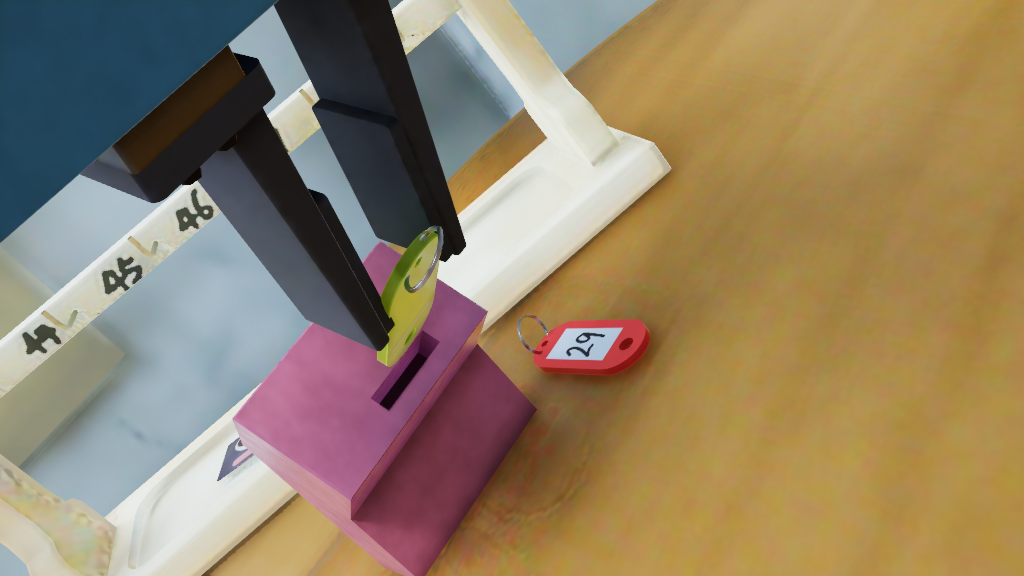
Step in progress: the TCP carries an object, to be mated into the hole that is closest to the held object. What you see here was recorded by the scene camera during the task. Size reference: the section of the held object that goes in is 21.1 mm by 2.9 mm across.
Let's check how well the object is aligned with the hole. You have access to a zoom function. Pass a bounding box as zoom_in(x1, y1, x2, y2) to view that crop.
zoom_in(310, 200, 620, 510)
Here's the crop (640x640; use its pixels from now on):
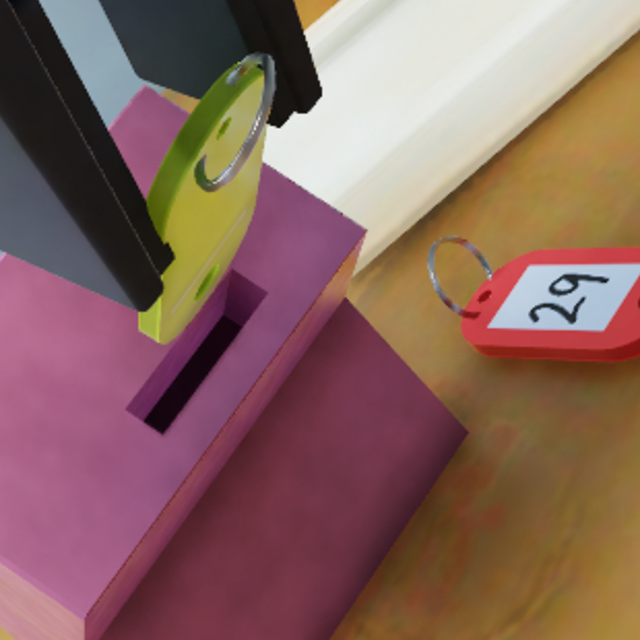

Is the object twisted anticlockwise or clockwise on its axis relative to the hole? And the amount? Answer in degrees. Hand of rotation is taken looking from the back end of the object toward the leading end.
Anticlockwise, 2°

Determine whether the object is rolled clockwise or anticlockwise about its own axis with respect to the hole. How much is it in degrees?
Anticlockwise, 2°

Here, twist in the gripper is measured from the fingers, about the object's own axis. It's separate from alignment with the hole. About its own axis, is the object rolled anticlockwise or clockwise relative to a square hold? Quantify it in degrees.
Anticlockwise, 3°

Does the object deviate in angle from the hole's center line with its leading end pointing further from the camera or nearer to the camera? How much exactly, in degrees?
Nearer, 2°

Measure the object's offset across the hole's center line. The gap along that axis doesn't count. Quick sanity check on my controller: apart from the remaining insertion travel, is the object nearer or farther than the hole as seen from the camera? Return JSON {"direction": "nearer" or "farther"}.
{"direction": "farther"}

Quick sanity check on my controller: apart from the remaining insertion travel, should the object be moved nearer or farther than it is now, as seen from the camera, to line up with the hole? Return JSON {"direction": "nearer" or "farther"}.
{"direction": "nearer"}

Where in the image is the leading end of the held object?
(194, 297)

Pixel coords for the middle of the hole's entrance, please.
(198, 350)

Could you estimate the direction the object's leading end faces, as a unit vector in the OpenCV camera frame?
[-0.14, 0.45, 0.88]

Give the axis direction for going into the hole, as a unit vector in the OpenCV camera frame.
[-0.16, 0.41, 0.90]

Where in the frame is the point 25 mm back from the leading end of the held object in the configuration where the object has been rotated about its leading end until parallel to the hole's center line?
(206, 218)

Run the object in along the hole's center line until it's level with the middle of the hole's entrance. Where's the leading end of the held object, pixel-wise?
(188, 338)
